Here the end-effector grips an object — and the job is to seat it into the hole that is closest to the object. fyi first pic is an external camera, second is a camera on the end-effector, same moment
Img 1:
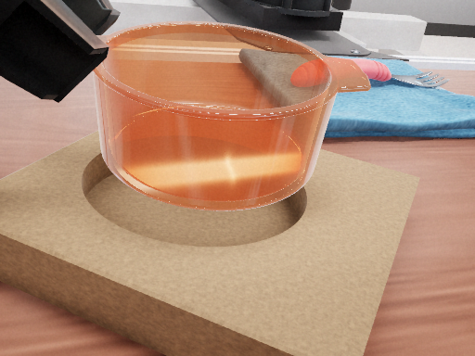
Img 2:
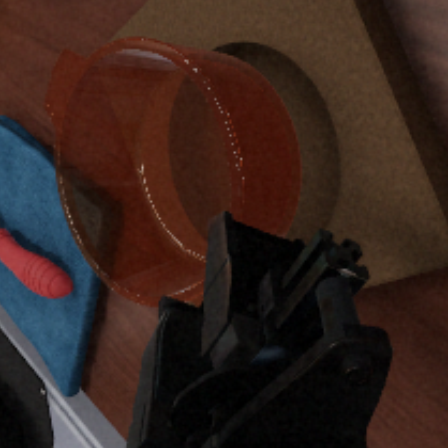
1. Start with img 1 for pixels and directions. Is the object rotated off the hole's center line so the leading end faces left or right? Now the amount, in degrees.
1° right
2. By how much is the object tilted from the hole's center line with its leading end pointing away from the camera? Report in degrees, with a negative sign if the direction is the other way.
5
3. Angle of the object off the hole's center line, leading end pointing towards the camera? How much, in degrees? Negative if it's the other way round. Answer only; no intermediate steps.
-5
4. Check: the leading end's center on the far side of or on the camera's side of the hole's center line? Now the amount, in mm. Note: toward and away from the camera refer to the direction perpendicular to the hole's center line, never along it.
4 mm to the far side
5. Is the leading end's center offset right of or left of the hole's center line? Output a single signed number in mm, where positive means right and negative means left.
4
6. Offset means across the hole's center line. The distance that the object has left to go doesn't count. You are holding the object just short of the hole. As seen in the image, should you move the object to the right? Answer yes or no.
No
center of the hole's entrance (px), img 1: [197, 181]
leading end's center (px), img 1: [209, 152]
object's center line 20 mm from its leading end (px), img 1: [213, 105]
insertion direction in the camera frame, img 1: [-0.13, 0.88, 0.46]
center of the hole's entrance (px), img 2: [243, 159]
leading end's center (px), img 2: [212, 164]
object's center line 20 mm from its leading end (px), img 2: [173, 170]
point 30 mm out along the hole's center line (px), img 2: [184, 171]
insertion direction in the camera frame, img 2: [0.66, -0.18, 0.73]
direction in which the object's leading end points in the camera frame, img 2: [0.60, -0.14, 0.78]
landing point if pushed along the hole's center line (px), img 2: [233, 160]
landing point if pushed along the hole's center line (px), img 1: [206, 178]
